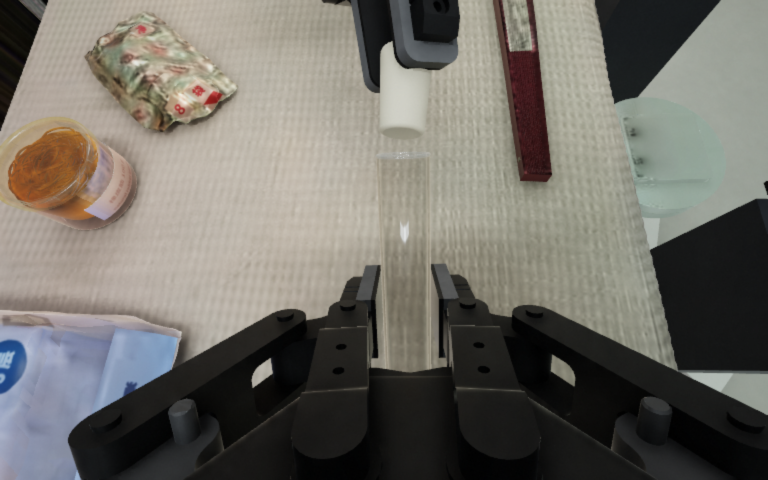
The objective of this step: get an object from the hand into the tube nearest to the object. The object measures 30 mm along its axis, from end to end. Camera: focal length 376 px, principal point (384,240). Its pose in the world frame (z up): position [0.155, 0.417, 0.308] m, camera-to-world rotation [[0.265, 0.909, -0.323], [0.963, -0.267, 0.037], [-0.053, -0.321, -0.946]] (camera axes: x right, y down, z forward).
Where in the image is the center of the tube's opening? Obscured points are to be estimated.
(402,153)

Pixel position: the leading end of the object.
(401,133)

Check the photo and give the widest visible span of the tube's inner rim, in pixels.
48 px

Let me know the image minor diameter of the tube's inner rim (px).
3 px

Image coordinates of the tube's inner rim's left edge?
(378,154)

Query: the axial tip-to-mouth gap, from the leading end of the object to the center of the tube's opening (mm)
7.0 mm

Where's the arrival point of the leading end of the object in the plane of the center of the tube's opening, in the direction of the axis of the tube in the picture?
(402,153)

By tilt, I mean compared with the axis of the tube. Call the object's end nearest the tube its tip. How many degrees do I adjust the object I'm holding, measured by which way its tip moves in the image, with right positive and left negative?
5.1°

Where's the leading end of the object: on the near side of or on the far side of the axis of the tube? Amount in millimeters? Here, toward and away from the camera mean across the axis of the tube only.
Hard to tell from this view: probably between 21.0 mm to the near side and 2.0 mm to the far side. A closer look or another angle would help.

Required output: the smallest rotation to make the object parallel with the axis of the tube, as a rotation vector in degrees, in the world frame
[8, 17, 4]

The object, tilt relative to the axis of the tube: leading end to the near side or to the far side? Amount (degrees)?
near side, 18.6°

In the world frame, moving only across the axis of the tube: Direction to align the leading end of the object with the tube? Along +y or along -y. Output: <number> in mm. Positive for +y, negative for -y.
0.4

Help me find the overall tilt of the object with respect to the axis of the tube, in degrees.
19.3°
